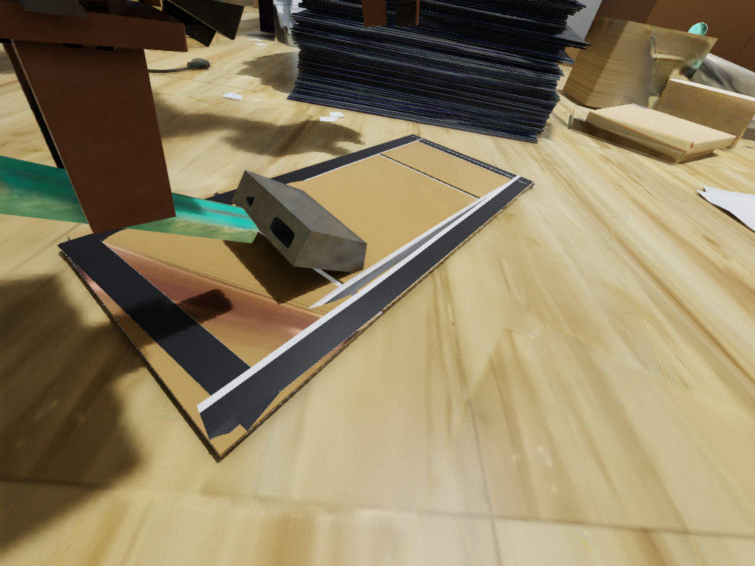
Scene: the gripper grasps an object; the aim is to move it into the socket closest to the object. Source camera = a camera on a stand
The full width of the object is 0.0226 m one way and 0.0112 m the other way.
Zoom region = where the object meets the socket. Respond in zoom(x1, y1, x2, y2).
zoom(150, 140, 350, 340)
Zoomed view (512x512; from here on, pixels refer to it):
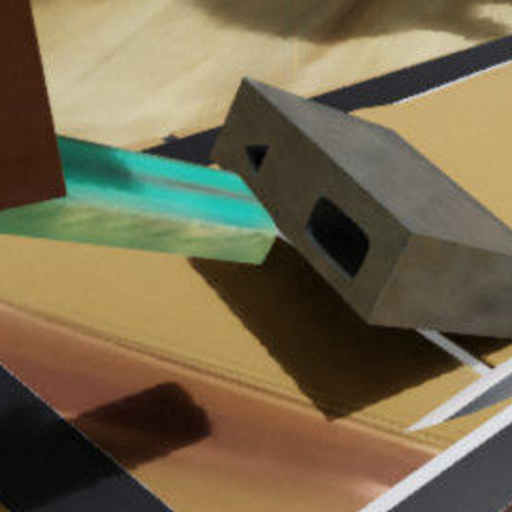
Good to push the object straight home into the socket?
Not yet. Roll the object 7° counterclockwise, as seen from its tail end. Then push it straight in.
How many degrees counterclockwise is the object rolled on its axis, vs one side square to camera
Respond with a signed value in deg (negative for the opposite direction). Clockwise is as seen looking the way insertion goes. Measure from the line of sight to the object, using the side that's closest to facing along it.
-32
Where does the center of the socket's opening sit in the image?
(336, 237)
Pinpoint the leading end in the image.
(251, 218)
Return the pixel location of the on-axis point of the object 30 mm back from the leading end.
(111, 195)
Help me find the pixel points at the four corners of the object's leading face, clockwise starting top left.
(239, 169), (285, 229), (263, 269), (219, 208)
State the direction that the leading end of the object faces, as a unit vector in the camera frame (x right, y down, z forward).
[0.54, 0.00, 0.84]
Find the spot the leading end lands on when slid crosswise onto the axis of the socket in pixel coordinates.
(250, 219)
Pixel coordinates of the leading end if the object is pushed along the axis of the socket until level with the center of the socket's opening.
(337, 236)
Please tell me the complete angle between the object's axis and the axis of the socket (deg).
2°
